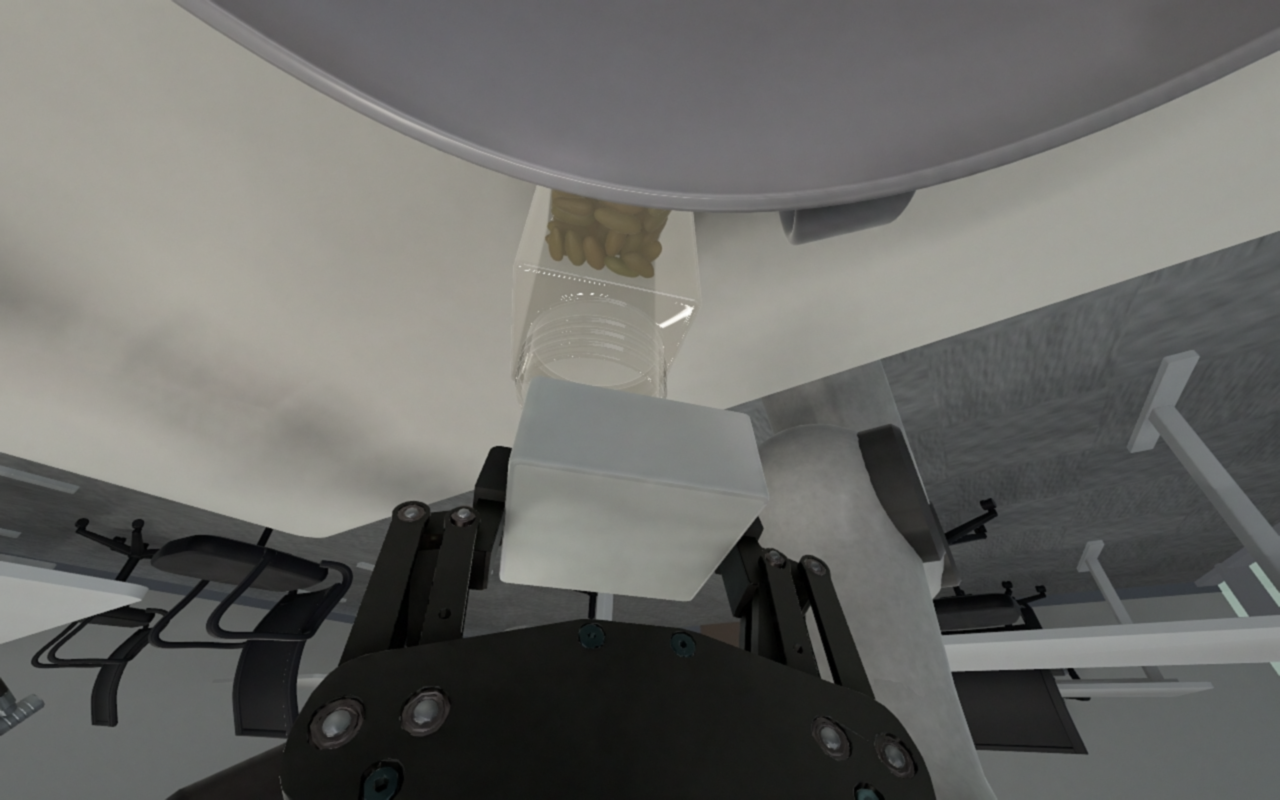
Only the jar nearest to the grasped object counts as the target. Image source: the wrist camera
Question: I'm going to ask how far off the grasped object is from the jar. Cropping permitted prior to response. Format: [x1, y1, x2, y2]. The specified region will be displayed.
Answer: [400, 280, 760, 640]
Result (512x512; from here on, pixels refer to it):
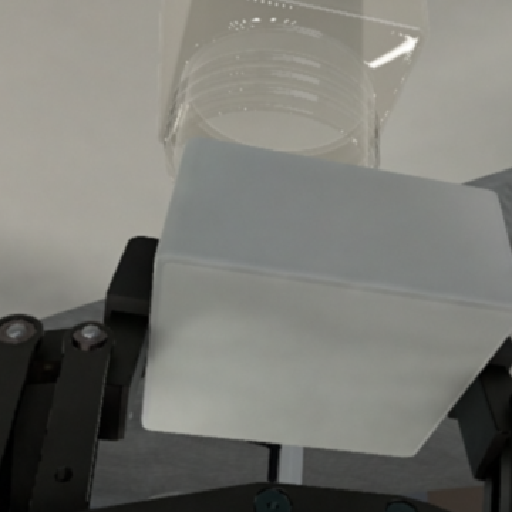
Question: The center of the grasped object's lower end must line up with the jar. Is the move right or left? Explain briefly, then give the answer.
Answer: Leading end at (315, 262), jar at (270, 175)
Gap along the axis ≈ 18.8 mm
Pushed straight on, it lands at (318, 186)
Its miss has a component of 48.8 px right
Scale that way ≈ 4.57 px/mm
Offset = 48.8 / 4.57 = 10.7 mm
Answer: left
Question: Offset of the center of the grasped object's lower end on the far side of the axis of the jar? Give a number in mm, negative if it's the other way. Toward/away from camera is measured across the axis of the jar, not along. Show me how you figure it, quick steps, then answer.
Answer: Leading end at (315, 262), jar at (270, 175)
Gap along the axis ≈ 18.8 mm
Pushed straight on, it lands at (318, 186)
Its miss has a component of 7.0 px away from the camera
Scale that way ≈ 2.58 px/mm
Offset = 7.0 / 2.58 = 2.7 mm
Answer: 2.7
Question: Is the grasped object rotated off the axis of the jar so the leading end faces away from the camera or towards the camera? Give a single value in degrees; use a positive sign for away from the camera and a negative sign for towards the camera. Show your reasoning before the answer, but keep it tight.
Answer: If it were straight, the grasped object would be seen about 63° from end-on
It's seen about 52° from end-on
Its back end leans 63 - 52 = 11° towards the camera, so its leading end points away from the camera
Answer: 11
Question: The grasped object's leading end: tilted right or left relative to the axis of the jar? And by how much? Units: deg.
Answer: 0°
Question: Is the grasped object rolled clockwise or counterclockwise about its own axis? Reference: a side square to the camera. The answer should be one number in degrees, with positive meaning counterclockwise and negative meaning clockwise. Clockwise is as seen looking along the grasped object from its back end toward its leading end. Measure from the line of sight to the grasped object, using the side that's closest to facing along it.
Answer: -11
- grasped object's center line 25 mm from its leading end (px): (311, 374)
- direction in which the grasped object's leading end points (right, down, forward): [0.00, -0.69, 0.72]
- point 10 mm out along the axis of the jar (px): (266, 215)
